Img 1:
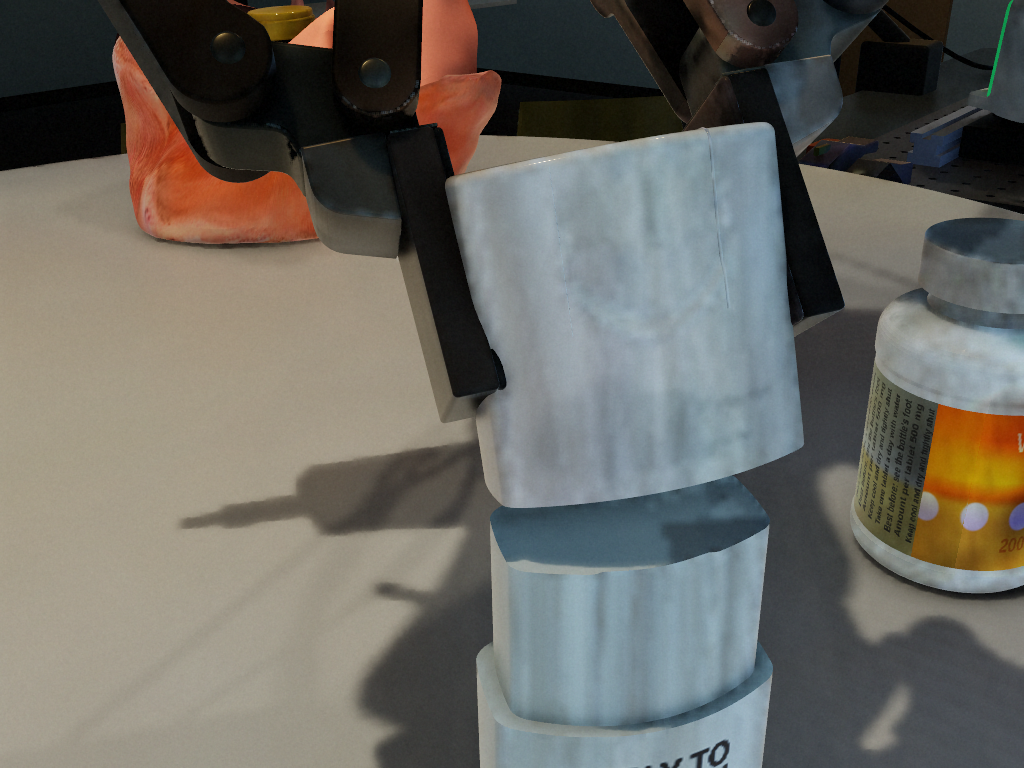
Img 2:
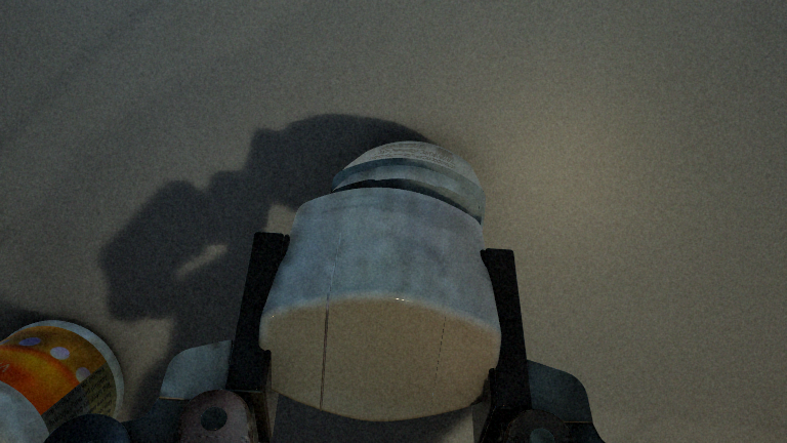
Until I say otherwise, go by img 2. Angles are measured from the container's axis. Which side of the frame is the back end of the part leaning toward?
Right
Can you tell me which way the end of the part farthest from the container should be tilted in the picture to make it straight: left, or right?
Left
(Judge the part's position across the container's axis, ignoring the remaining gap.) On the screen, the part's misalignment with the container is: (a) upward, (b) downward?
(b) downward
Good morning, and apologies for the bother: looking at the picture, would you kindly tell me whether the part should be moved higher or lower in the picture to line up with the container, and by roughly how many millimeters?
Higher, by 2.6 mm
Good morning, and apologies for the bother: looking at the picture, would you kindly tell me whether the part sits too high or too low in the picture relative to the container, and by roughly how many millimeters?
Too low, by 2.6 mm
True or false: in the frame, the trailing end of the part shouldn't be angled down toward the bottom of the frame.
True
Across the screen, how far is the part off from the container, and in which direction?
3.2 mm to the left
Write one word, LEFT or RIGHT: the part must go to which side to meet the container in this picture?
RIGHT
